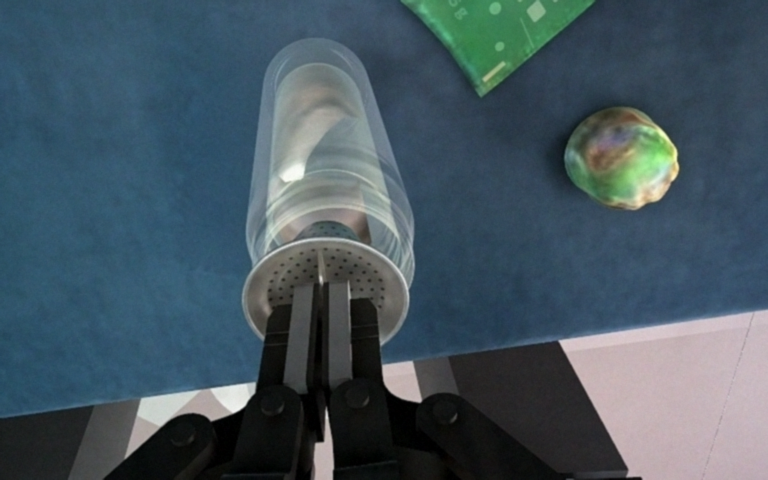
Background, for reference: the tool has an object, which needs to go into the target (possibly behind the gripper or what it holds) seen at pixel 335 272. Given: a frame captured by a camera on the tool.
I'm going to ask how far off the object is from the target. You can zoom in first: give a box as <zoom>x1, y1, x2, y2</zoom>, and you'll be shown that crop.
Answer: <zoom>90, 40, 500, 450</zoom>
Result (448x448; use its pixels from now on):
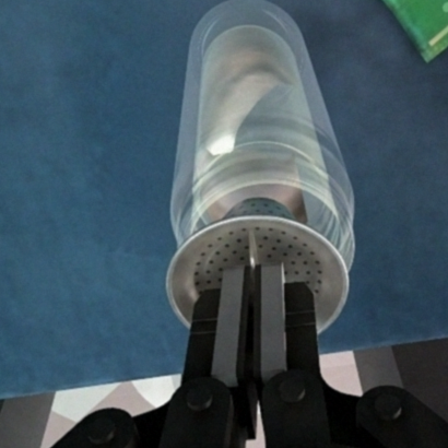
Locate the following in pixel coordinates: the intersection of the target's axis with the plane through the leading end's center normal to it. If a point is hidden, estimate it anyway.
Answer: [269, 274]
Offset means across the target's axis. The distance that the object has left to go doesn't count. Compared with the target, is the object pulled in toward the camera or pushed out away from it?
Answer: Pulled in
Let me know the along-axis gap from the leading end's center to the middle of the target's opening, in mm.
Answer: 11.7 mm
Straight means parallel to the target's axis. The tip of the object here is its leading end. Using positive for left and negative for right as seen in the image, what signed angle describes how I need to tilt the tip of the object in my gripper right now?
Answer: 4°
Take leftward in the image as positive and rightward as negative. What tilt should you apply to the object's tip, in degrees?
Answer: 4°
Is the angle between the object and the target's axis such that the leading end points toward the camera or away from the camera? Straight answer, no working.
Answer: toward
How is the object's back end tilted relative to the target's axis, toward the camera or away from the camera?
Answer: away
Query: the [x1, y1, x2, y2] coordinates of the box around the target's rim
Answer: [188, 184, 345, 315]
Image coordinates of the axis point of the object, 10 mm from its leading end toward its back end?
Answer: [259, 247]
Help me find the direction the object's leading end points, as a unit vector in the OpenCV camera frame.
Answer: [-0.06, -0.59, 0.81]
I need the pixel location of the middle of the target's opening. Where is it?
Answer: [267, 253]
